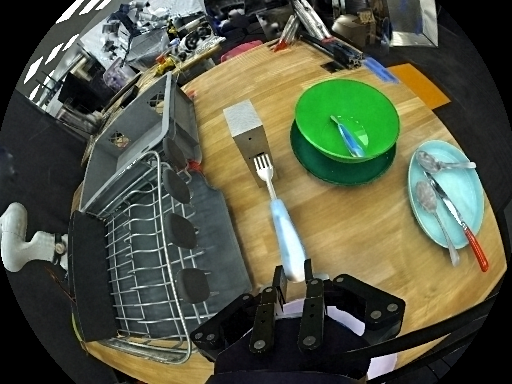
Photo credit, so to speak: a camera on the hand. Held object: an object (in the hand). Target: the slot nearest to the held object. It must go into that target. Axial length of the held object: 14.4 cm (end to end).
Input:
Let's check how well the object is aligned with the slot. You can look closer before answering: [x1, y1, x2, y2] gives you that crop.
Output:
[210, 120, 310, 220]
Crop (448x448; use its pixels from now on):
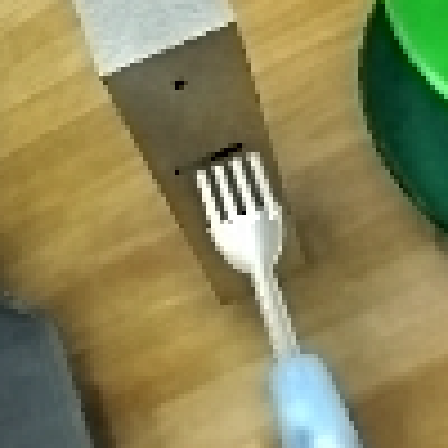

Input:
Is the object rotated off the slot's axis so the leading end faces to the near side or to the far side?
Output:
near side

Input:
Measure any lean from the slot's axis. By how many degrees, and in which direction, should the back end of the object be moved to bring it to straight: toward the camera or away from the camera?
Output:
5.0°, toward the camera

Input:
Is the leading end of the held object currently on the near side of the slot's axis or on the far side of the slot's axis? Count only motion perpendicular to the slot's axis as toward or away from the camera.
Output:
near side

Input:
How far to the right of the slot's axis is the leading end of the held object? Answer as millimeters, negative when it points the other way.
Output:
3.8

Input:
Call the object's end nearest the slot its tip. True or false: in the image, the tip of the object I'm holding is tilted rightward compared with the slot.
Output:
True

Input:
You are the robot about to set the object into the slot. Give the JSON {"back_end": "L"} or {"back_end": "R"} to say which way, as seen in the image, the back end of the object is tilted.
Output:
{"back_end": "L"}
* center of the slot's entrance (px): [209, 159]
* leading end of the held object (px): [225, 162]
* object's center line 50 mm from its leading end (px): [283, 337]
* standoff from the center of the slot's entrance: 8.5 mm
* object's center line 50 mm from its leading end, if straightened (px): [295, 326]
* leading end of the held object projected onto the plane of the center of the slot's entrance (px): [215, 138]
